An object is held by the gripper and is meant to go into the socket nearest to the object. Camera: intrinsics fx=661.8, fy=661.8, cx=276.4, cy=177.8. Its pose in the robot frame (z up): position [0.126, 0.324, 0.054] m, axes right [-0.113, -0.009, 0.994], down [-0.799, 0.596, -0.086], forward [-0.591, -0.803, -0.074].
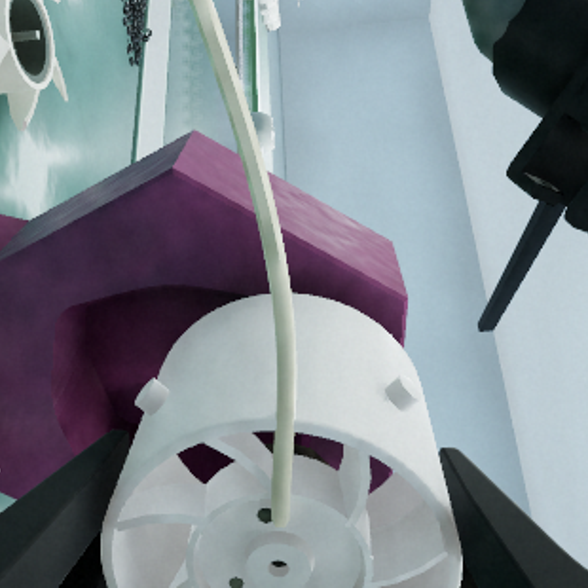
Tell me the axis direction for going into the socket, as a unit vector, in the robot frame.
[-0.28, -0.96, 0.00]
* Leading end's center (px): (288, 413)
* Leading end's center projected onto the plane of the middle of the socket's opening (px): (288, 394)
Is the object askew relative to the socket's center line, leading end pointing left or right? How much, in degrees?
Right, 1°
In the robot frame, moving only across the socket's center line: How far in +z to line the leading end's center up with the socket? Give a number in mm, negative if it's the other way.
-21
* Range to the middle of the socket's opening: 13.8 cm
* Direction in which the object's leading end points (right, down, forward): [0.06, -0.31, 0.95]
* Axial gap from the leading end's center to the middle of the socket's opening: 5 mm
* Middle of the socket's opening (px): (183, 402)
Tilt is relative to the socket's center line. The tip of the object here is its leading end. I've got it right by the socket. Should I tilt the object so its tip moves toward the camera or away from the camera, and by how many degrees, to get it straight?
Tip toward the camera, 2°
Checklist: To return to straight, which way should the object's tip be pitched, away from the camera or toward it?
The tip should be pitched 2° toward the camera.
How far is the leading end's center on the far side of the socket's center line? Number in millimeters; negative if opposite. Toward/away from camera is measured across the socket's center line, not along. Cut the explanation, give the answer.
-5
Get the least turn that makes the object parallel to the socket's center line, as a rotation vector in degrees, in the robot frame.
[1, 0, 2]
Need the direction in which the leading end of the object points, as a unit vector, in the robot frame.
[-0.32, -0.95, 0.01]
